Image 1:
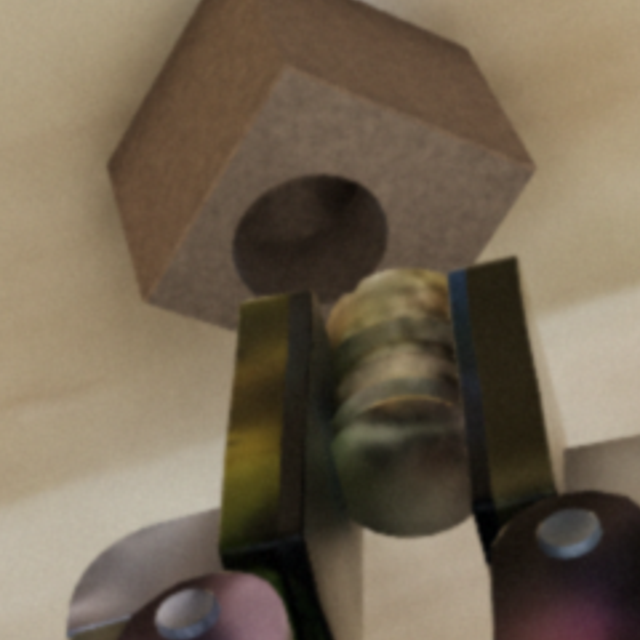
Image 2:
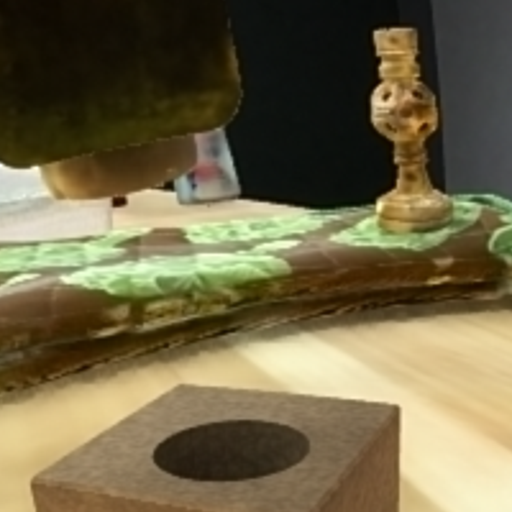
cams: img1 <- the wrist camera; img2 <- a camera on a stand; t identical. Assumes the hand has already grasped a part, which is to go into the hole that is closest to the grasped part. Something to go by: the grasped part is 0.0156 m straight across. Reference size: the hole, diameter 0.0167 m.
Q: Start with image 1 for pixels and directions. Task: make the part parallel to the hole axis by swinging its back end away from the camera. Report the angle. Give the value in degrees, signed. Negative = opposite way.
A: 8
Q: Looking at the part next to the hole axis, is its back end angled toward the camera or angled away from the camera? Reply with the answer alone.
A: toward
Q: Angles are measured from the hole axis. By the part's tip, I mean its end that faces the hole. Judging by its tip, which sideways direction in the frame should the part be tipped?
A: Left
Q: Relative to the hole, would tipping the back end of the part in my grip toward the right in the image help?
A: Yes
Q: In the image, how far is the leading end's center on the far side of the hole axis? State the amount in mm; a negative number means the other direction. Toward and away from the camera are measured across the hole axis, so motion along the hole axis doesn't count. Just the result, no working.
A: -6.5
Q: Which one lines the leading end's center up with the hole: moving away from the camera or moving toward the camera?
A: away
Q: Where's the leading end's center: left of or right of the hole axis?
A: right
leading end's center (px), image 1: (406, 332)
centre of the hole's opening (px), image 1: (311, 242)
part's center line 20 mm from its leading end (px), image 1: (413, 457)
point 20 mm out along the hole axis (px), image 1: (354, 351)
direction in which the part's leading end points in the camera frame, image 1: [-0.10, -0.49, 0.87]
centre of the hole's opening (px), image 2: (231, 448)
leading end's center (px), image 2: (124, 182)
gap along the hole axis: 28.5 mm
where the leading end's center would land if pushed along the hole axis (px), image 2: (158, 444)
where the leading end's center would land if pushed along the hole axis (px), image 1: (338, 176)
